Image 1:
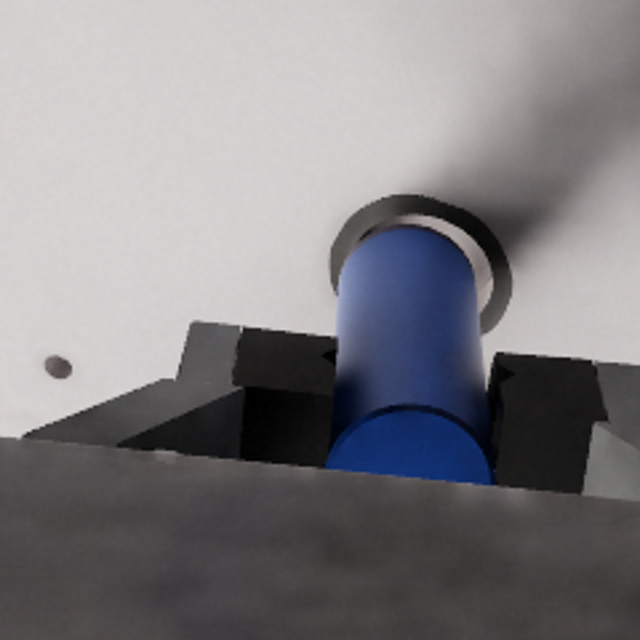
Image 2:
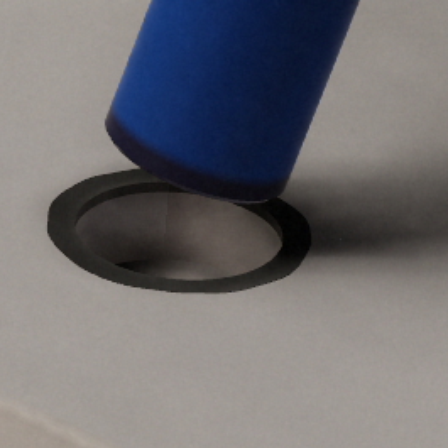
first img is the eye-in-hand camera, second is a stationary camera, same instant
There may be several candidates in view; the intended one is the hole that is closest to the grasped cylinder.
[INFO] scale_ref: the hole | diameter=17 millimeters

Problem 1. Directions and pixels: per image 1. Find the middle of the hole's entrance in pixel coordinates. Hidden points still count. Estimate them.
(420, 276)

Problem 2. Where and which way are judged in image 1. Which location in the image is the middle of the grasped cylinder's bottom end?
(406, 286)

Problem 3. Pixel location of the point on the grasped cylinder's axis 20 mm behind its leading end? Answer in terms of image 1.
(407, 356)

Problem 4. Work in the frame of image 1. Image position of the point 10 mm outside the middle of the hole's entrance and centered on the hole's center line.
(405, 324)

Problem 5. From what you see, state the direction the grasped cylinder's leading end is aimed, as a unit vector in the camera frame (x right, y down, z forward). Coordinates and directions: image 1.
[0.04, -0.38, 0.92]

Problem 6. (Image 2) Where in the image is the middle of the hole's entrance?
(179, 230)

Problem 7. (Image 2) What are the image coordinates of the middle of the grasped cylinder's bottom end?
(193, 158)

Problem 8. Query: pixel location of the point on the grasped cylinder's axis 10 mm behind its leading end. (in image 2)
(235, 51)

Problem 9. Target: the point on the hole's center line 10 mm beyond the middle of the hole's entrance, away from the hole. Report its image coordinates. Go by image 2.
(188, 121)

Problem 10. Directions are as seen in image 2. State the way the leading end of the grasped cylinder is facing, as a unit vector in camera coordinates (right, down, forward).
[-0.35, 0.84, 0.41]

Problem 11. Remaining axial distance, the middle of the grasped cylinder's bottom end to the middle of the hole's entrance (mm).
5.6 mm

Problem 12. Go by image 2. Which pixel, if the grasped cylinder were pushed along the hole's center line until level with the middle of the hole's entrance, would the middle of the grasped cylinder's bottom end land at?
(188, 218)

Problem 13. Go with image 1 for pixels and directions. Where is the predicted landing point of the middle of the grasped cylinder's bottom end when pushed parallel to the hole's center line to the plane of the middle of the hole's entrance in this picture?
(415, 260)

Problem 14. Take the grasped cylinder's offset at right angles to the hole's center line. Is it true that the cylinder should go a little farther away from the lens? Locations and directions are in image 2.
No

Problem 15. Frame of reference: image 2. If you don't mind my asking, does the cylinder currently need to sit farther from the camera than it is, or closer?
closer

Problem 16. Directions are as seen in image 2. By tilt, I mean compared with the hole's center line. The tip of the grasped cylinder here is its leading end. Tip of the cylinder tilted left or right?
Left

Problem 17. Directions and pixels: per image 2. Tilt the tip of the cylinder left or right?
Right

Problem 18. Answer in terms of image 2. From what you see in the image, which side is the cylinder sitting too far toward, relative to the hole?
The right

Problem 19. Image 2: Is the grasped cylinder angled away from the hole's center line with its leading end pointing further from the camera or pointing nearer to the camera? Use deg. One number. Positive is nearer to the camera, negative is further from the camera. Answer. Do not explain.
+5.1

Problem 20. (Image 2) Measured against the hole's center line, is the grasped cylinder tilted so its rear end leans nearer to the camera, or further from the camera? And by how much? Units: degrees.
5.1 degrees further

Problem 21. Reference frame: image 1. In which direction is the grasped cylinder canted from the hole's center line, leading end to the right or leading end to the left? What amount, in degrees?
6.8 degrees left
